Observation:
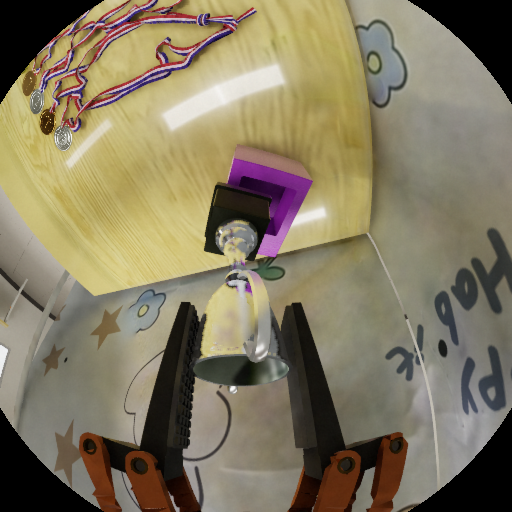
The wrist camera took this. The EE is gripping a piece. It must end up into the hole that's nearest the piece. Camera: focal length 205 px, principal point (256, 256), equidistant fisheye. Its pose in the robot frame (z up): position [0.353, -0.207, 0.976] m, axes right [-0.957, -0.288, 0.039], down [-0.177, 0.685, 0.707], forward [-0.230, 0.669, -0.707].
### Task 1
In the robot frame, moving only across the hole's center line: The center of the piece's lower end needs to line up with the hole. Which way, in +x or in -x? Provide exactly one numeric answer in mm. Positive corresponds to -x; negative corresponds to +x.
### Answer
23
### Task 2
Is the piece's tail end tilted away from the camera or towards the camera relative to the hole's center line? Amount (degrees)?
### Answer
6° towards
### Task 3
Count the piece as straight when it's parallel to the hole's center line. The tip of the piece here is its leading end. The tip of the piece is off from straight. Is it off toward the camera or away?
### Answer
away
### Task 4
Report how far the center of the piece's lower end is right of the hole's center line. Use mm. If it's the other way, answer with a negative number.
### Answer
-23
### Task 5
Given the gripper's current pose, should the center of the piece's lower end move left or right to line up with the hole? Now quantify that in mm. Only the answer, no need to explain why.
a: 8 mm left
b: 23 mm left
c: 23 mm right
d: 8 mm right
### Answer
c
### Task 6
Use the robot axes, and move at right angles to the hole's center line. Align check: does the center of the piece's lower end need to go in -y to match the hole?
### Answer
Yes
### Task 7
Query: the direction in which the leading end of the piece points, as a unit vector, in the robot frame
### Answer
[-0.02, 0.11, -0.99]
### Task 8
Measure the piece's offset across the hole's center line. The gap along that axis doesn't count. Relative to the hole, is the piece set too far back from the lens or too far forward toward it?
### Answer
Too far forward toward the lens, 5 mm.
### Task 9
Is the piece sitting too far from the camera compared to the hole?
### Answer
No
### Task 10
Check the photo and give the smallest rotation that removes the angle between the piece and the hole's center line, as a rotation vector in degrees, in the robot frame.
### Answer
[-6, -1, 0]
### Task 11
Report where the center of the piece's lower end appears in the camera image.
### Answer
(236, 214)
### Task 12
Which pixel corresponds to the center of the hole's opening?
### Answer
(261, 208)
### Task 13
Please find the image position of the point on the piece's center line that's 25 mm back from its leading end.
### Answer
(235, 229)
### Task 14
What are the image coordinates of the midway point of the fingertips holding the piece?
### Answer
(241, 316)
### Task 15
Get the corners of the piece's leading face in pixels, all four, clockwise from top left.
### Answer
(216, 181), (271, 195), (253, 243), (205, 232)
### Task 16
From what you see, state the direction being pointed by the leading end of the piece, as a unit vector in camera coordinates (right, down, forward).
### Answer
[-0.05, -0.63, 0.78]
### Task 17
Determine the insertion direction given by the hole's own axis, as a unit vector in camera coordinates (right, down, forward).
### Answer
[-0.04, -0.71, 0.71]
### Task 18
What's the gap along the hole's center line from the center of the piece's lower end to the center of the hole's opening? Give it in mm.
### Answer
17 mm
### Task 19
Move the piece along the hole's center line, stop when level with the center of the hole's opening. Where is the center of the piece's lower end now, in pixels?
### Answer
(237, 204)
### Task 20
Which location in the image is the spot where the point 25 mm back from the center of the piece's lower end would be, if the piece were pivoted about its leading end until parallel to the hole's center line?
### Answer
(235, 232)
